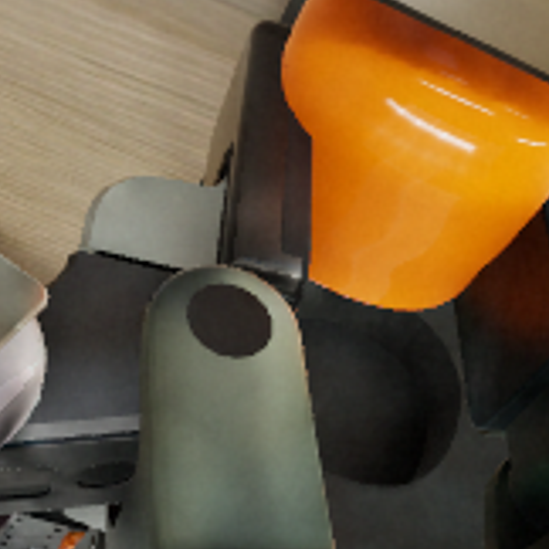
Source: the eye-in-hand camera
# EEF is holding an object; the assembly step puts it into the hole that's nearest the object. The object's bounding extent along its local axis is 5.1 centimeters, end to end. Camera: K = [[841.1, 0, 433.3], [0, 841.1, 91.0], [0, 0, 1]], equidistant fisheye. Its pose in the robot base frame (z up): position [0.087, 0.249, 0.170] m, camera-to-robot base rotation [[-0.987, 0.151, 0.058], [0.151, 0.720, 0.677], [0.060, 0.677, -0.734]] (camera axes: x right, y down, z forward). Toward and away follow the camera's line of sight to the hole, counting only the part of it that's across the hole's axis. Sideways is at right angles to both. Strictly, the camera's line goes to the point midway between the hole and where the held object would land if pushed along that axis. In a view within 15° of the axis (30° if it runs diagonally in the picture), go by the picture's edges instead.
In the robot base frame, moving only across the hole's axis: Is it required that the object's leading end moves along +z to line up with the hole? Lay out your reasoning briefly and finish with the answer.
Move right ≈ 13.7 mm, along [-0.72, 0.49, 0.50]
Move to the far side ≈ 2.4 mm, along [-0.41, 0.28, -0.87]
z: 13.7 × 0.5 + 2.4 × -0.87 = 4.8 mm
So: Yes
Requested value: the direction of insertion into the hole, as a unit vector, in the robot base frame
[0.56, 0.83, 0.00]
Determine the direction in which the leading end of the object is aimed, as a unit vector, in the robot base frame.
[0.55, 0.83, 0.00]
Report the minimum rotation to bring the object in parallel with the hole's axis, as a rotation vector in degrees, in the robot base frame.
[0, 0, -1]
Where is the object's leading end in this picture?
[362, 204]
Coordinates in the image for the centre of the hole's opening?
[356, 379]
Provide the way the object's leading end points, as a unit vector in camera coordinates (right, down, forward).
[-0.42, 0.68, 0.60]
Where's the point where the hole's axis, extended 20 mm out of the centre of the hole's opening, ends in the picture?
[409, 316]
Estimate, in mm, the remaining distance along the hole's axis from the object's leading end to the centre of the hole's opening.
35.0 mm
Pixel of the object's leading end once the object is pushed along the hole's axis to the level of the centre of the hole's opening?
[277, 337]
